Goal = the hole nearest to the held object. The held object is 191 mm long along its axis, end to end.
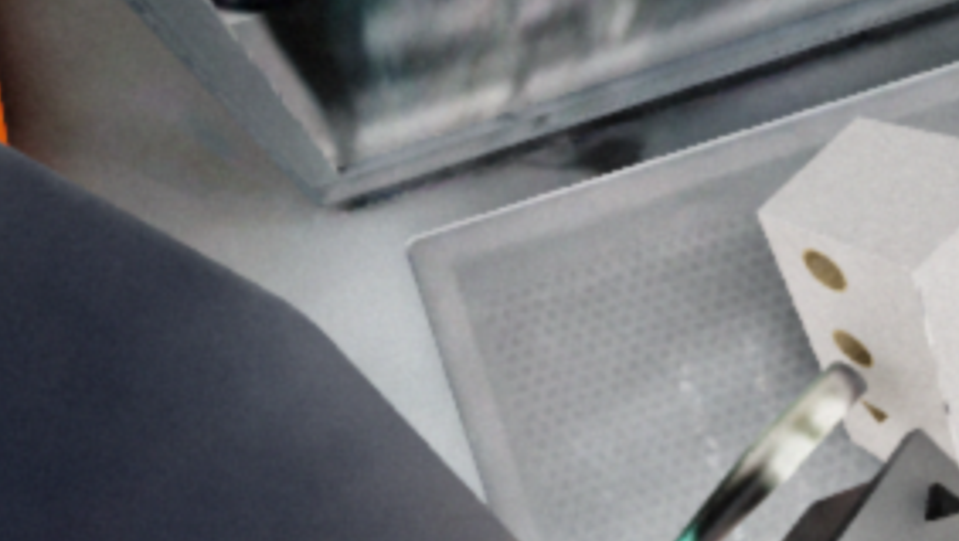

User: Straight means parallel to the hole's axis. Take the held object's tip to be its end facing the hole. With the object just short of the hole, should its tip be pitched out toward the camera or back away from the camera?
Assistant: Out toward the camera
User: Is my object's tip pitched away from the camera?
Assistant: Yes.
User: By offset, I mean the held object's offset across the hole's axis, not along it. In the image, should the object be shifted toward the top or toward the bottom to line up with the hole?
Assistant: Toward the top
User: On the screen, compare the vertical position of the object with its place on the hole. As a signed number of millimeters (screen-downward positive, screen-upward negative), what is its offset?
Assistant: +4.4 mm
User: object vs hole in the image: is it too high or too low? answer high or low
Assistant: low
